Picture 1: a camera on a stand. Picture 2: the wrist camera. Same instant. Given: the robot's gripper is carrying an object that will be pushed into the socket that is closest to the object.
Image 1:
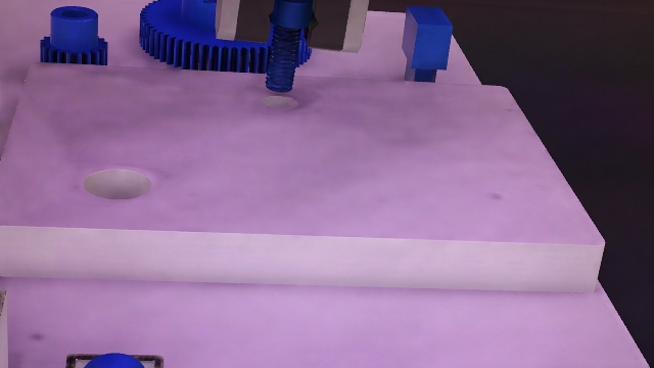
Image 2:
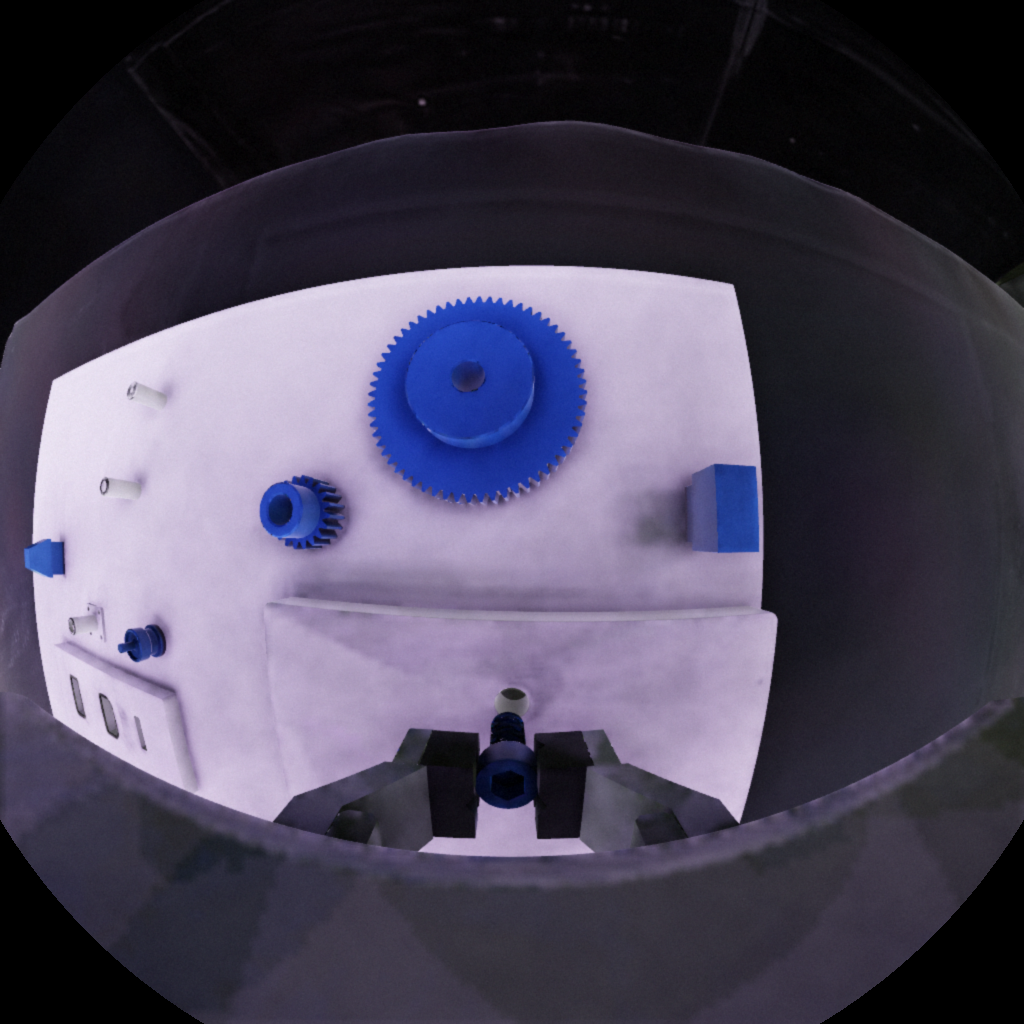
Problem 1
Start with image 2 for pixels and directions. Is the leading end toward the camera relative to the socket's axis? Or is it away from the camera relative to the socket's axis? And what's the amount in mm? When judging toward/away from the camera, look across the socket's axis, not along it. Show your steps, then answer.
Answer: Image 2: leading end at x=507, y=725, socket at x=511, y=703
Image 1: leading end at x=278, y=86, socket at x=278, y=101
Let g be the gap along the axis, d the offset away from image 2's camera, and s the offset to the right in image 2
s ≈ -0.4 mm
In image 2 it looks 5.7 mm out along the axis: 0.39 g + 0.92 d = 5.7
In image 1 it looks 4.3 mm out along the axis: 0.93 g - 0.38 d = 4.3
Solving: g = 6.1 mm, d = 3.6 mm
Final answer: Away, 3.6 mm
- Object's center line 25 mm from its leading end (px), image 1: x=290, y=5
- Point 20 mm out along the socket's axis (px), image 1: x=283, y=38
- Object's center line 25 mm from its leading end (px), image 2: x=506, y=779
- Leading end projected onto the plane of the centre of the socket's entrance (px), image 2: x=508, y=715
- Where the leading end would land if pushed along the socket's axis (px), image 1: x=276, y=106
